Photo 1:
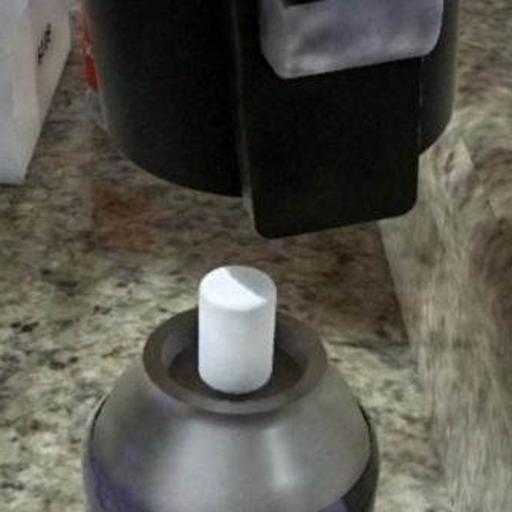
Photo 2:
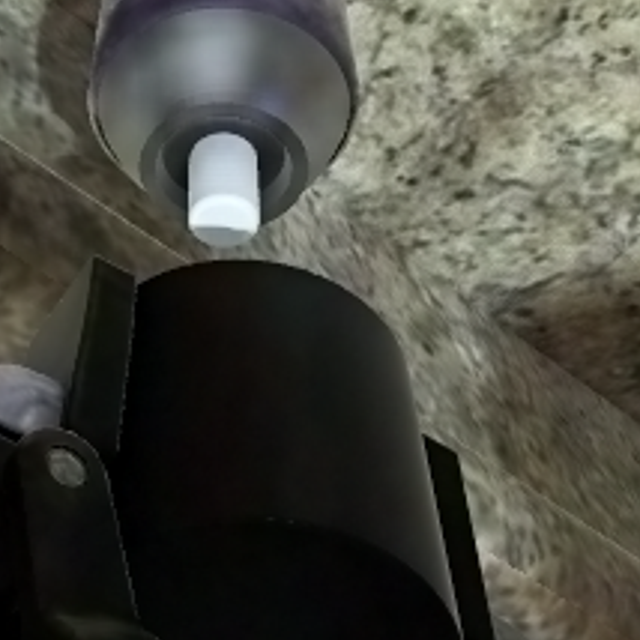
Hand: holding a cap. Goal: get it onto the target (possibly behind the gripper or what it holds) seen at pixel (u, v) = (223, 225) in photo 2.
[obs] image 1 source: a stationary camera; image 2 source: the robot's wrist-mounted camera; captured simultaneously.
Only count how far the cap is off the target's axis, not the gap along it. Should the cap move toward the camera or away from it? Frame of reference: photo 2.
toward

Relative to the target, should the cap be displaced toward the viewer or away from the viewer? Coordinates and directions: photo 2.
Toward the viewer

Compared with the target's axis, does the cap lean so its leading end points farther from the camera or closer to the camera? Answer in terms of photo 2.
Farther

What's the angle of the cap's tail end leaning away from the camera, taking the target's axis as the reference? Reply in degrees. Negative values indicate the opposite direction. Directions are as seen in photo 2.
-9
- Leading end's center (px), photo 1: (279,97)
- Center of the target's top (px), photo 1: (238,282)
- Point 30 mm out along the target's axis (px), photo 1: (244,101)
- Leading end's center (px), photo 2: (240,396)
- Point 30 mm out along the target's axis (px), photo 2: (224,369)
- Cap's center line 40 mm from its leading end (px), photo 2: (244,628)
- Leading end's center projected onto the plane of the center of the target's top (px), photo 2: (237,267)
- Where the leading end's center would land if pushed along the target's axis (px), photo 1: (270,254)

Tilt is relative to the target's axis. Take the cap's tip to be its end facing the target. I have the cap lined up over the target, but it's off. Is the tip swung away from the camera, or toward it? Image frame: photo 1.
Away from the camera.

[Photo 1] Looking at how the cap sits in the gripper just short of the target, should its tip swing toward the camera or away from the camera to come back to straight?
Its tip should swing 7° toward the camera.
